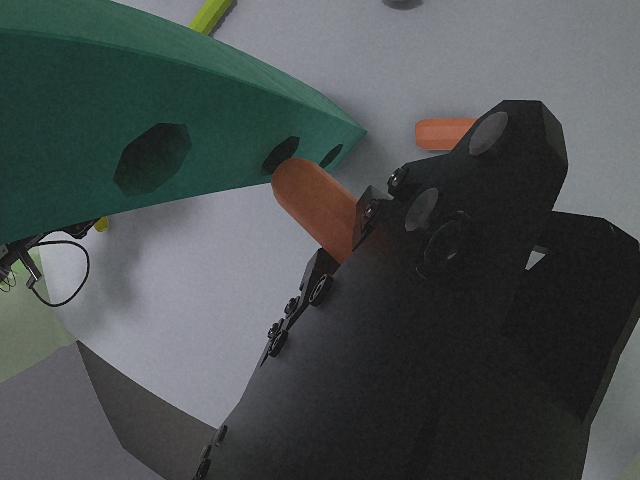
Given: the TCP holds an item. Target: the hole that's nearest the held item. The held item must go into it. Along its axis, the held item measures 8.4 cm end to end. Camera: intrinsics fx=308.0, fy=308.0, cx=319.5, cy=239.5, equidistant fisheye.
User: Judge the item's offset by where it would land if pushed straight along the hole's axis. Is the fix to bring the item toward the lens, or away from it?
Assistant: Away from the lens, 4 mm.
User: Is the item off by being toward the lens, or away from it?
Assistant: Toward the lens, 4 mm.
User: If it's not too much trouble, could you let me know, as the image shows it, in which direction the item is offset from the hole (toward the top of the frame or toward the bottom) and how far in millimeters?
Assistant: Toward the bottom of the frame, 3 mm
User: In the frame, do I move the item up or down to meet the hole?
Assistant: up
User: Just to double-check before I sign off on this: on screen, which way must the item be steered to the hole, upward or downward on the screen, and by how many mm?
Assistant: Upward, 3 mm
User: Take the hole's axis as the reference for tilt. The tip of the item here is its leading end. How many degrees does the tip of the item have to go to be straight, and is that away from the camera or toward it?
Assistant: 10.7°, toward the camera
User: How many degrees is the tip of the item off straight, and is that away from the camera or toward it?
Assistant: 10.7°, away from the camera
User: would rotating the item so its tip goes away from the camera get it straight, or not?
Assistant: no
